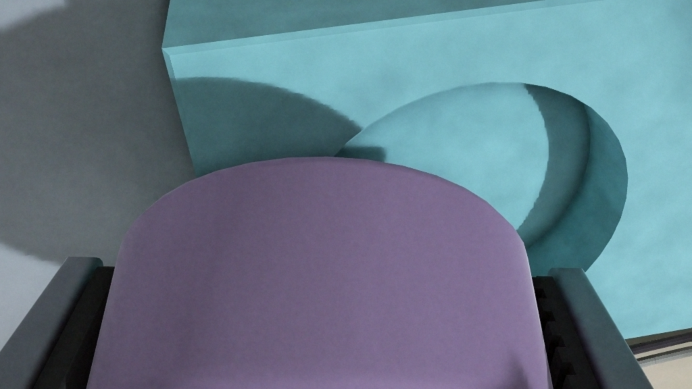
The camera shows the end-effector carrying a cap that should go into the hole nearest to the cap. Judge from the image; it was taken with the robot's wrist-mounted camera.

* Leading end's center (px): (324, 274)
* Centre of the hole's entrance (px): (463, 232)
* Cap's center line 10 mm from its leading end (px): (323, 341)
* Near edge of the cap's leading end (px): (247, 157)
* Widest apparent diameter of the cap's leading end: 401 px
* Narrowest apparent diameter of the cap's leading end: 196 px
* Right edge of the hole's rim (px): (628, 181)
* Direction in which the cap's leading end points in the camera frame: [0.00, -0.82, 0.58]
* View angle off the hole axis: 46.0°
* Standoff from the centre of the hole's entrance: 12.2 mm
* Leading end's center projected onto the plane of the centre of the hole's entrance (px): (315, 219)
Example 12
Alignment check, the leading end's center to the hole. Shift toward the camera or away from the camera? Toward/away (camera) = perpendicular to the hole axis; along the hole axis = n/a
Away
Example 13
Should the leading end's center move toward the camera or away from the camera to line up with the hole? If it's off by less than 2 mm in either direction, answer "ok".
Away
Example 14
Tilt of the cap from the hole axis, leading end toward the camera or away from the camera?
Toward
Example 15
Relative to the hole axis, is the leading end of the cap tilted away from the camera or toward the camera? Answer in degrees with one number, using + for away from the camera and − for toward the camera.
-13.8
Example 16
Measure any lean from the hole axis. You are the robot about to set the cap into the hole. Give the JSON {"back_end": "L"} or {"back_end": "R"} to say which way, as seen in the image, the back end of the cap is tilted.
{"back_end": "L"}
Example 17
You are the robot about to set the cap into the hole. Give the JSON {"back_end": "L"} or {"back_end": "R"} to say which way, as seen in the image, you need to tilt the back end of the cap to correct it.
{"back_end": "R"}
